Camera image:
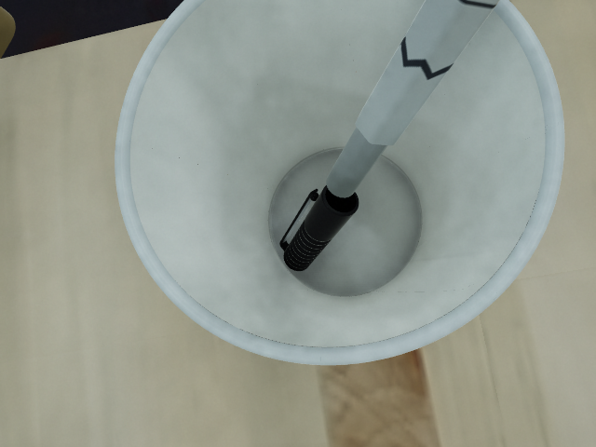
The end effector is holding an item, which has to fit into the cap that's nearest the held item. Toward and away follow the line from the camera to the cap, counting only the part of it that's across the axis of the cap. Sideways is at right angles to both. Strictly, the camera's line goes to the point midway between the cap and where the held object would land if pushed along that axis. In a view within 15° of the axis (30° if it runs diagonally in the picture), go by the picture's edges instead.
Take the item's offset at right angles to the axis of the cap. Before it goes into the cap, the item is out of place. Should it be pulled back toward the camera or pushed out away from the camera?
Pushed out
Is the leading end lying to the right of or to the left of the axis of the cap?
left
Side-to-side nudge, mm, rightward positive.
2.4 mm
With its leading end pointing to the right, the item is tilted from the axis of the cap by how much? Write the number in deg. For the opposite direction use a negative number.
1
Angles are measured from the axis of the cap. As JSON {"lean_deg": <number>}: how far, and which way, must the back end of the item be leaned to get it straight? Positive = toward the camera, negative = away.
{"lean_deg": -4}
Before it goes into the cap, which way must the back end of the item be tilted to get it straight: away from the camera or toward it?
The back end must be tilted 4° away from the camera.
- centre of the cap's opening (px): (341, 198)
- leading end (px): (340, 184)
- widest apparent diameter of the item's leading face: 31 px
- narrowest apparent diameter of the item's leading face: 25 px
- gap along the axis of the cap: 9.6 mm
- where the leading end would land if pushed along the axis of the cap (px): (329, 201)
